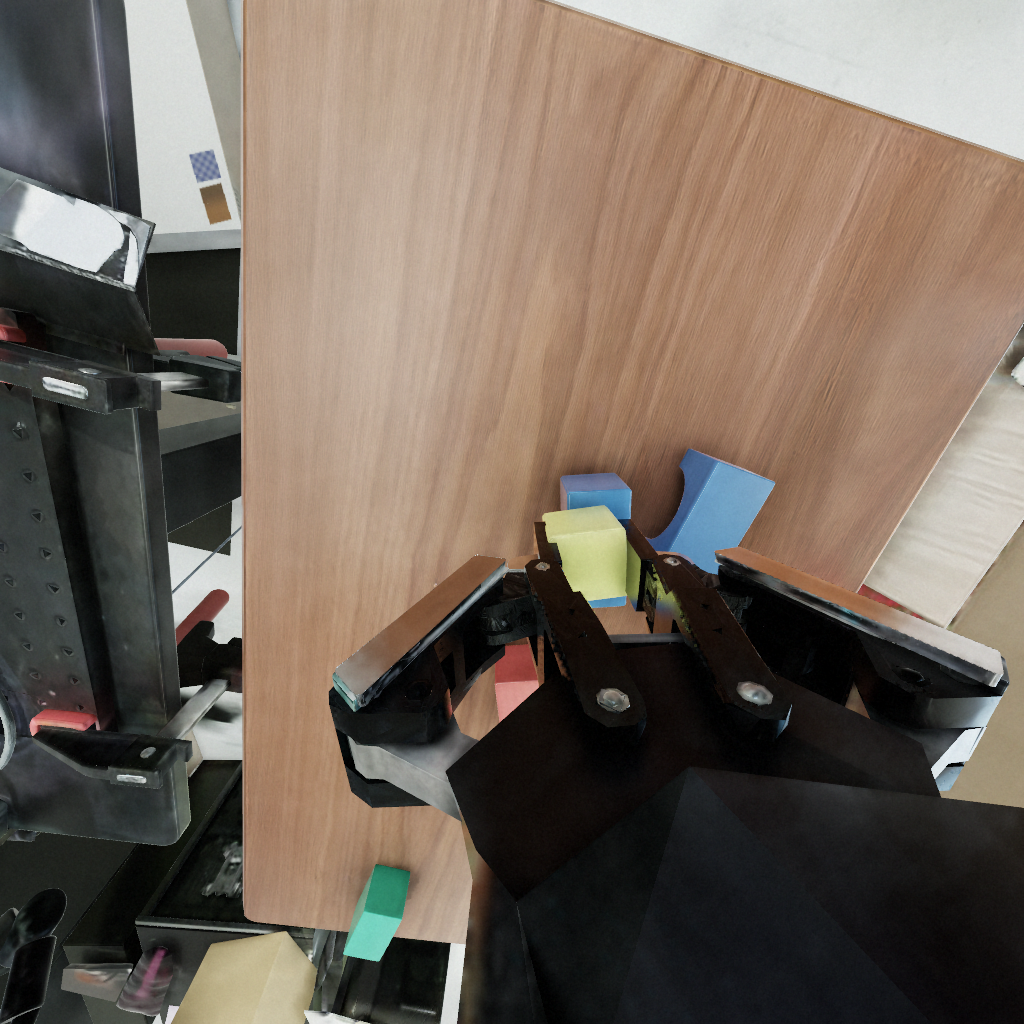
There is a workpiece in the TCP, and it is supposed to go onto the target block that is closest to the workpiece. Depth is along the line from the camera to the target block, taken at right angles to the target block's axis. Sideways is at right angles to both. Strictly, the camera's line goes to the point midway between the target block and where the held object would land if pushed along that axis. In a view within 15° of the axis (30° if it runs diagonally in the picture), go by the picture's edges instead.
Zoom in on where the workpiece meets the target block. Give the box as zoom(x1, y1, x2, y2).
zoom(470, 390, 730, 650)
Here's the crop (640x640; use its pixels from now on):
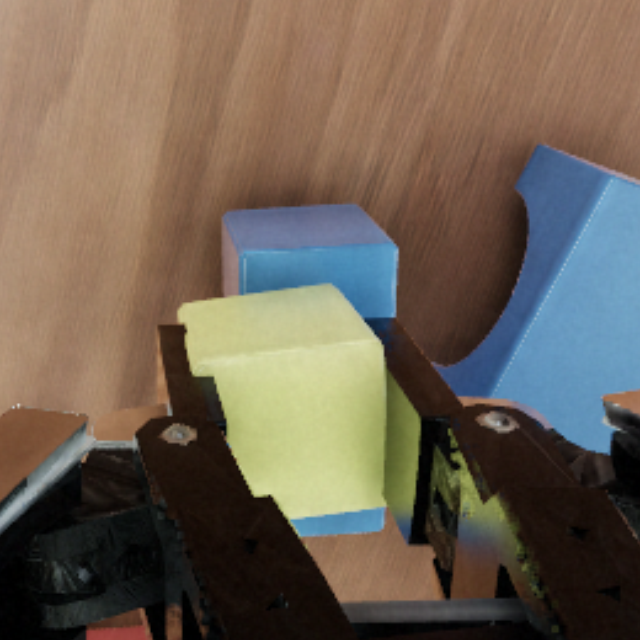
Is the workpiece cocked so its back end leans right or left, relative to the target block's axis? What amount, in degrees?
right, 1 degree
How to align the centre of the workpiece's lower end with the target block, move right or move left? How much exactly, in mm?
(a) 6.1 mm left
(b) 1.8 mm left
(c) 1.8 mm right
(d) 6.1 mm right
d
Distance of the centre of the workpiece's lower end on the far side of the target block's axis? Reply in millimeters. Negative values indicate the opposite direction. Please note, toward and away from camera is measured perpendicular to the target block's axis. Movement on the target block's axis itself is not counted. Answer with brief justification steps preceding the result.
Leading end at [264, 365], target block at [317, 401]
Gap along the axis ≈ 1.0 mm
Pushed straight on, it lands at [263, 363]
Its miss has a component of 55.6 px towards the camera
Scale that way ≈ 4.85 px/mm
Offset = 55.6 / 4.85 = 11.5 mm
Answer: -11.5
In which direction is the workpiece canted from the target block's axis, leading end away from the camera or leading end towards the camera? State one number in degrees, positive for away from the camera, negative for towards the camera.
+3
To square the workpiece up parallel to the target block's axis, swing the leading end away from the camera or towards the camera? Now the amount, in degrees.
towards, 3 degrees
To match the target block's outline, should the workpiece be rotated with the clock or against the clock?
with
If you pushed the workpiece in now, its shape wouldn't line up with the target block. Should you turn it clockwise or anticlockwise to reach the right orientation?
Turn it clockwise.
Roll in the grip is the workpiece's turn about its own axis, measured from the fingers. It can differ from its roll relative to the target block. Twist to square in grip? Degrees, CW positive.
+7°
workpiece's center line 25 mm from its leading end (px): [291, 423]
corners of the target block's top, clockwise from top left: [239, 252], [401, 242], [386, 534], [242, 542]
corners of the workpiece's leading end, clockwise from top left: [175, 302], [338, 279], [349, 426], [194, 447]
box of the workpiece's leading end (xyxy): [175, 279, 349, 447]
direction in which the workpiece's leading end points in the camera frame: [-0.01, -0.30, 0.95]
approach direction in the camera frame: [-0.01, -0.35, 0.94]
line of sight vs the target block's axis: 29 degrees
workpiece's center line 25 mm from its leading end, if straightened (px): [291, 431]
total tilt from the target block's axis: 3 degrees
